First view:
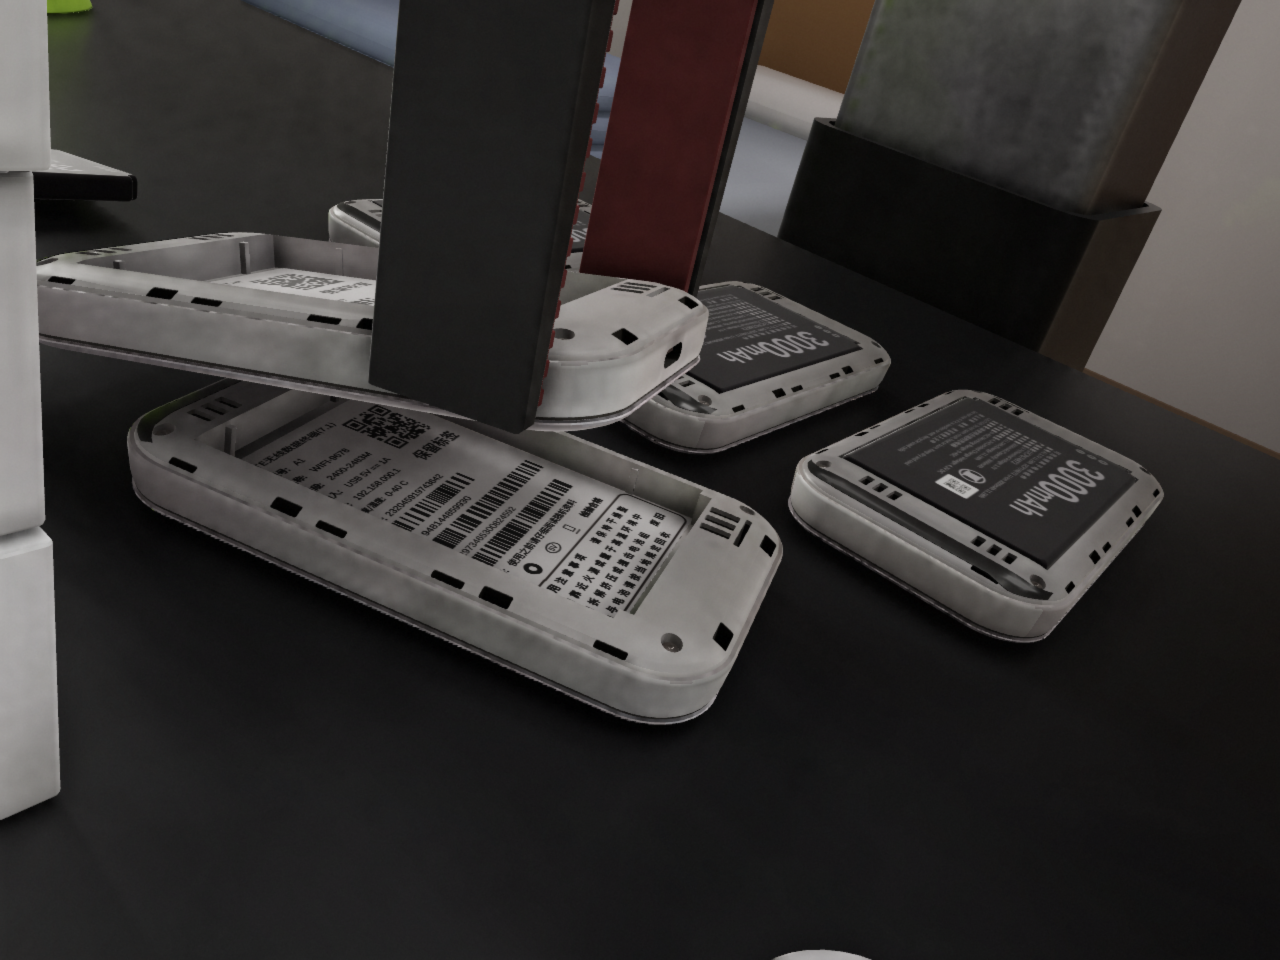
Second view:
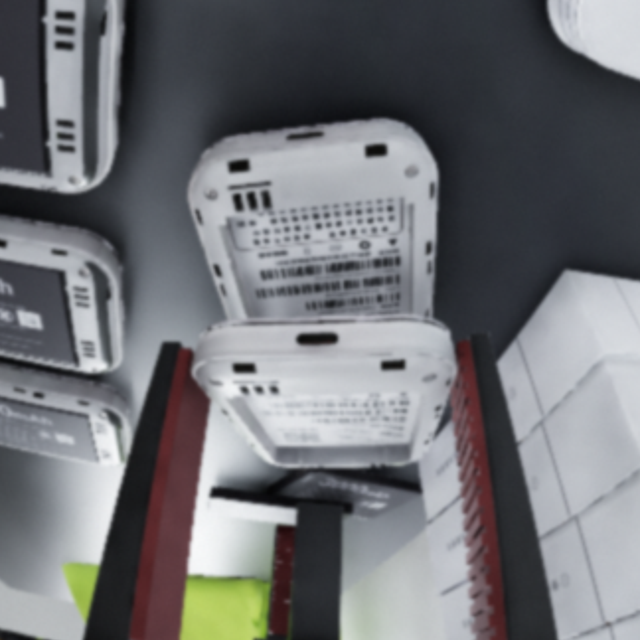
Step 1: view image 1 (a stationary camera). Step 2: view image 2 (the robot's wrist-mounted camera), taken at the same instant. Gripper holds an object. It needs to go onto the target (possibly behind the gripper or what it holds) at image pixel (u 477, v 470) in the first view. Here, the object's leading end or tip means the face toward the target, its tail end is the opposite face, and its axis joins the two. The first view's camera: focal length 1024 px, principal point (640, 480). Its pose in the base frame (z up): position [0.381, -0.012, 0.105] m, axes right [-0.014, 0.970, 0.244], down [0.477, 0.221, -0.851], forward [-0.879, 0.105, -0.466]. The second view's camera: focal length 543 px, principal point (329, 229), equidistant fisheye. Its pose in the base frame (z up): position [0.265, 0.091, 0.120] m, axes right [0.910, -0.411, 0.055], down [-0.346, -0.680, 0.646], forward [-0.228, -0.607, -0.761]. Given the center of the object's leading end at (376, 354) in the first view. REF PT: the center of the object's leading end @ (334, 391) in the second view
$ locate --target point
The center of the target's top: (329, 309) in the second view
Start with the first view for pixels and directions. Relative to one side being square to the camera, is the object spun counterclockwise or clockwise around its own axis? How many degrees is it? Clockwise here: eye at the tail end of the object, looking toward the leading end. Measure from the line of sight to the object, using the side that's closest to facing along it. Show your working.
Across its leading end, its midline runs from (136, 316) to (660, 399)
Square to the camera, that would run from (43, 351) to (664, 356)
So it's rolled about 33° clockwise
Answer: 33° clockwise
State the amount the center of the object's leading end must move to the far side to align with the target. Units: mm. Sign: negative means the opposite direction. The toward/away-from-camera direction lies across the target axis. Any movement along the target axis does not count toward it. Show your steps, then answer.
The first view: leading end at (376, 354), target at (477, 470)
The second view: leading end at (334, 391), target at (329, 309)
Let g be the gap along the axis, d the offset away from the first view's camera, and s the offset to the right in the first view
s ≈ -20.5 mm
In the first view it looks 16.7 mm out along the axis: 0.87 g + 0.49 d + 0.03 s = 16.7
In the second view it looks -0.1 mm across the axis (right is positive): -0.88 d - 0.48 s = -0.1
Solving: g = 13.5 mm, d = 11.3 mm
Answer: -11.3
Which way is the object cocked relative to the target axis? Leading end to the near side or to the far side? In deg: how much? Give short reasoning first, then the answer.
Leading end at (376, 354)
10 mm back along its center line: (375, 297)
If it were straight, that would be at (383, 301)
The difference has a component of 3.5 px to the far side
At about 2.13 px/mm, that's 3.5 / 2.13 = 1.6 mm
Its tail end leans asin(1.6 / 10) = 9° that way, so its leading end points to the near side
Answer: 9° to the near side
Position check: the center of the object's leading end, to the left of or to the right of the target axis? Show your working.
Leading end at (376, 354), target at (477, 470)
Gap along the axis ≈ 13.6 mm
Pushed straight on, it lands at (367, 422)
Its miss has a component of 116.7 px left
Scale that way ≈ 5.68 px/mm
Offset = 116.7 / 5.68 = 20.5 mm
Answer: Left
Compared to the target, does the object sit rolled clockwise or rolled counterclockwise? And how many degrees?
1° clockwise
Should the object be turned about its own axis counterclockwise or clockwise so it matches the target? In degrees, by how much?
1° counterclockwise
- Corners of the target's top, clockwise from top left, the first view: (113, 421), (322, 331), (784, 512), (703, 674)
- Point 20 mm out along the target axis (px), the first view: (497, 369)
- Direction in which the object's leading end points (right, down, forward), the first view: [-0.07, 0.94, 0.35]
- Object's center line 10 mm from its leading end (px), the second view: (334, 421)
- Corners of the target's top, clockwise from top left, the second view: (187, 175), (430, 147), (420, 391), (265, 407)
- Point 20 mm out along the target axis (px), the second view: (333, 364)
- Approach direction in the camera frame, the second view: [-0.05, -0.65, 0.76]
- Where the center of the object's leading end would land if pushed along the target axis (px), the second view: (332, 356)
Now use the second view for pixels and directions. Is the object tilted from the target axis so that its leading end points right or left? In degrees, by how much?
4° right
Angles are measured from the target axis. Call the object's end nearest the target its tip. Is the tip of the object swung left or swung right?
It's swung right.
